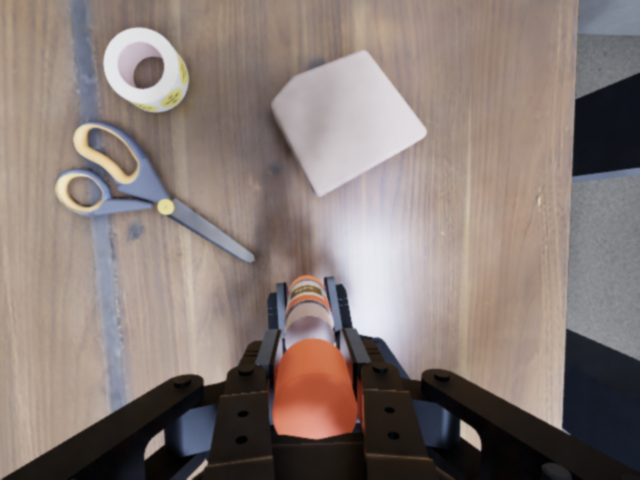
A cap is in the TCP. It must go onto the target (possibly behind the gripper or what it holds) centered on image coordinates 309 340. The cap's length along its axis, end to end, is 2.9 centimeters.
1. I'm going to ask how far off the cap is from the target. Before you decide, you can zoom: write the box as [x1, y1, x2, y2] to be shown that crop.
[240, 260, 390, 410]
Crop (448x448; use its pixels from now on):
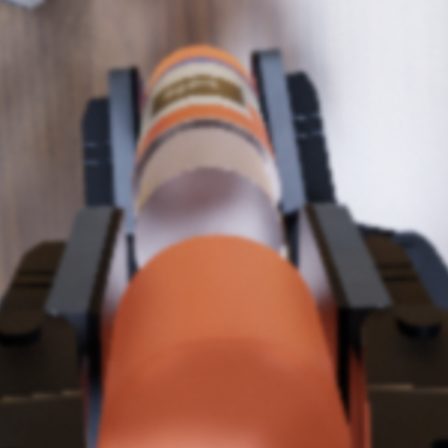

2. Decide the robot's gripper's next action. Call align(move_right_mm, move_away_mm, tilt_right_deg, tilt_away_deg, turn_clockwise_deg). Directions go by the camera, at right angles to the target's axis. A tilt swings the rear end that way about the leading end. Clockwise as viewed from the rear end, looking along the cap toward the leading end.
align(-0.4, -1.7, 0, 0, 0)
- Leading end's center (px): (216, 333)
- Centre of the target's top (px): (208, 240)
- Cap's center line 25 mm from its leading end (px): (223, 443)
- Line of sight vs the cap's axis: 26 degrees
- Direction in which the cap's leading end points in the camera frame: [-0.05, -0.08, 1.00]
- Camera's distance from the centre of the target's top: 16.9 cm
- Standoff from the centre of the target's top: 28.5 mm
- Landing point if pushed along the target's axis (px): (211, 250)
